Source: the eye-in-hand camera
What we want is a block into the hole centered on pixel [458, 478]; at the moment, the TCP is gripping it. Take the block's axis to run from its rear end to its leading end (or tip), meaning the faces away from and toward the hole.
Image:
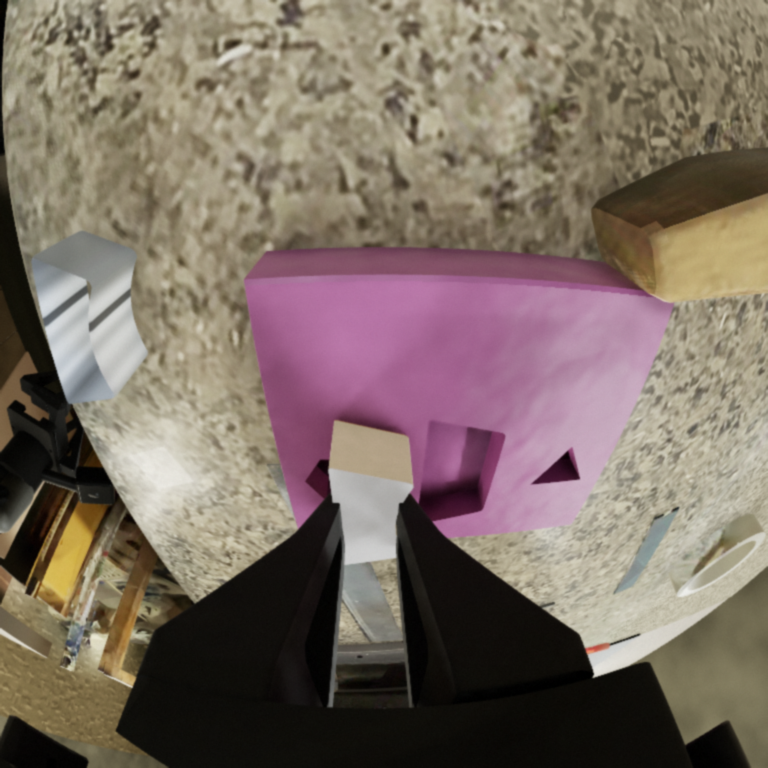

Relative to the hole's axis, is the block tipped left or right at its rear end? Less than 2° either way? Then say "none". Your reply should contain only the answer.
none
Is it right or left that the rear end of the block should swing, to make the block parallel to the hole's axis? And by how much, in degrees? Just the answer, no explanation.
1° right
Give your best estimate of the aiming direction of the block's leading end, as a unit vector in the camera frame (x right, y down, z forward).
[-0.02, -0.58, 0.82]
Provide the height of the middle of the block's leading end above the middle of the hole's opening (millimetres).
1
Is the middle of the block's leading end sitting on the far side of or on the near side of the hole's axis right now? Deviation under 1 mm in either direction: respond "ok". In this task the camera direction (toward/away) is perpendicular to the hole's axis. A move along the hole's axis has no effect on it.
near side
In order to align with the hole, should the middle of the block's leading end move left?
no
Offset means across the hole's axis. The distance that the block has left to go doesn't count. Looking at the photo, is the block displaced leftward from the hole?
Yes
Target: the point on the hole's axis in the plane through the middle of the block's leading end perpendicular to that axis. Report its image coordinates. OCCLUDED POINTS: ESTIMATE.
(458, 480)
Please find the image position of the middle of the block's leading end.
(372, 478)
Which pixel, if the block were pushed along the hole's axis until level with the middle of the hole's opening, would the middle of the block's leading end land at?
(372, 475)
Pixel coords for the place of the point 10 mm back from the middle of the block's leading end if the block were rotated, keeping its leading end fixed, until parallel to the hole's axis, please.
(373, 503)
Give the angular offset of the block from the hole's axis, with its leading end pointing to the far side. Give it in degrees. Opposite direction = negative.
1
